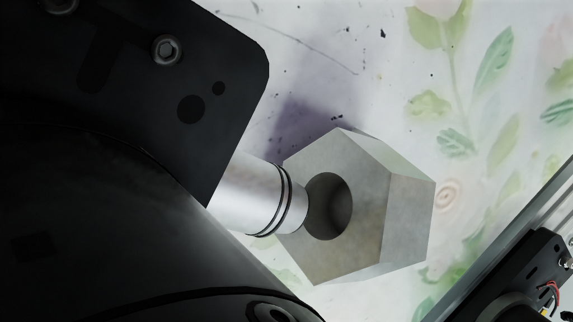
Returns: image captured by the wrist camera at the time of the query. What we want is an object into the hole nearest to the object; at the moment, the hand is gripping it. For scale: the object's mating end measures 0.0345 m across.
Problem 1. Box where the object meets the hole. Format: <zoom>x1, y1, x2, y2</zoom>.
<zoom>160, 112, 370, 322</zoom>
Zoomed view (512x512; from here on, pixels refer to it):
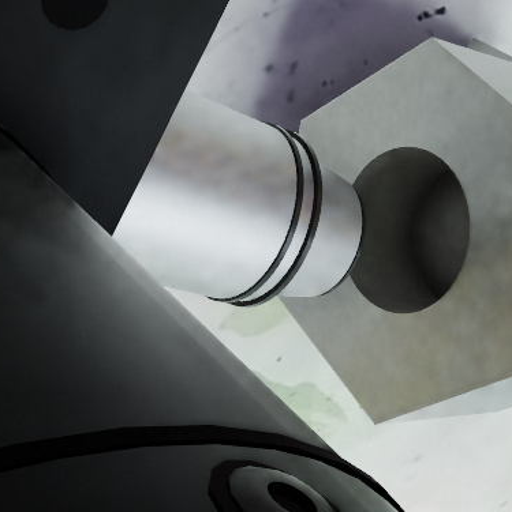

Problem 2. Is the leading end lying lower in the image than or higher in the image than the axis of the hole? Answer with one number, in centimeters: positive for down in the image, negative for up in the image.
0.31

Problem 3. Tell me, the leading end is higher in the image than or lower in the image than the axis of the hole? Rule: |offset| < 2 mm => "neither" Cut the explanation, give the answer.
Lower

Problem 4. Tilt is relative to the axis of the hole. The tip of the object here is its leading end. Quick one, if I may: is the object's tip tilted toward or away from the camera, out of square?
Toward

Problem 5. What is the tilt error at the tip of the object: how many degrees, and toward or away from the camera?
6° toward the camera

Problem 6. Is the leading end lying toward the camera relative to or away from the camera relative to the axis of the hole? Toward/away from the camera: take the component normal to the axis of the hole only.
Away

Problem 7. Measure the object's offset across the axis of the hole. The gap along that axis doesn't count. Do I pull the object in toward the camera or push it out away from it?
Pull it in toward the camera, 2.5 mm.

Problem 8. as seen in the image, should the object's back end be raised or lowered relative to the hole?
it should be lowered.

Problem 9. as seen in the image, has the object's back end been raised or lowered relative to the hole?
it's been raised.

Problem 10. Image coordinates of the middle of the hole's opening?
(401, 229)

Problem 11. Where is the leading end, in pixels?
(324, 237)

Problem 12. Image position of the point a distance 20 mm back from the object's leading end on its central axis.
(245, 211)

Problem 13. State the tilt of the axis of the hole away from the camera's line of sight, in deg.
40

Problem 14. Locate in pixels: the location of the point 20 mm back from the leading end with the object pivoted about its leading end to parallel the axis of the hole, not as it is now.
(250, 231)

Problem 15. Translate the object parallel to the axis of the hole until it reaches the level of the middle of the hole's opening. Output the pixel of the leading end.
(391, 242)
